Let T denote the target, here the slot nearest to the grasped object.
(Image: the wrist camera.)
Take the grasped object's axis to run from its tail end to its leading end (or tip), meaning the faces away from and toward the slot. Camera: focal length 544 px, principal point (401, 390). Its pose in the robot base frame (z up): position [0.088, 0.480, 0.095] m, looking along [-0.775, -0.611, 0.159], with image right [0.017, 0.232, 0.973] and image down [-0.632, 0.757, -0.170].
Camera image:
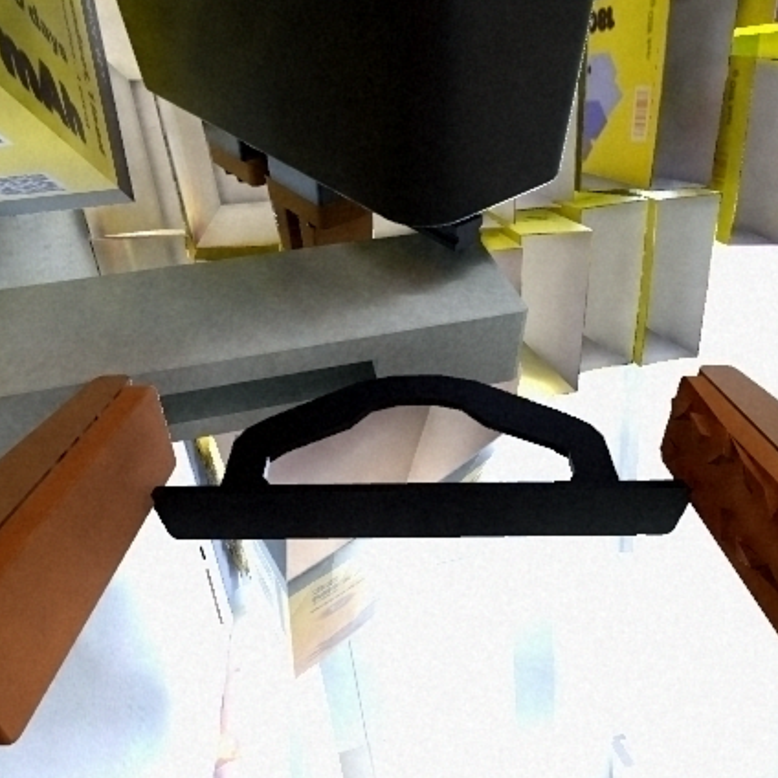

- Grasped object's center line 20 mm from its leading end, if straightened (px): (455, 480)
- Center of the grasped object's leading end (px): (416, 378)

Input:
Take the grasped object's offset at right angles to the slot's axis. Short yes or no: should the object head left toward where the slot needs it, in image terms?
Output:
Yes

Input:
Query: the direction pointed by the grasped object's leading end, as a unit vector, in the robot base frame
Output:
[-0.13, -0.96, 0.24]

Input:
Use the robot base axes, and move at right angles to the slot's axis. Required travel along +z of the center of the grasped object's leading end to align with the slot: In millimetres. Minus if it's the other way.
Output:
-30.9
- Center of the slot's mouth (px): (228, 399)

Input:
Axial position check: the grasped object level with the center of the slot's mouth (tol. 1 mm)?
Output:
No
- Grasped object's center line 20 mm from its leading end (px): (418, 484)

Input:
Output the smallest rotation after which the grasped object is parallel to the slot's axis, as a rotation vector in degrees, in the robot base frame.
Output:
[14, -2, 0]

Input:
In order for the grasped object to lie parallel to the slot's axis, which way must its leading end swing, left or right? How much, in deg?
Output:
Left, 14°

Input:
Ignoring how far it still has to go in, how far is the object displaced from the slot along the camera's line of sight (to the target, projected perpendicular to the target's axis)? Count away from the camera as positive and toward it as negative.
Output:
-12.6 mm

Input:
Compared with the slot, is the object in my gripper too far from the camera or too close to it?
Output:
It's too close to the camera.
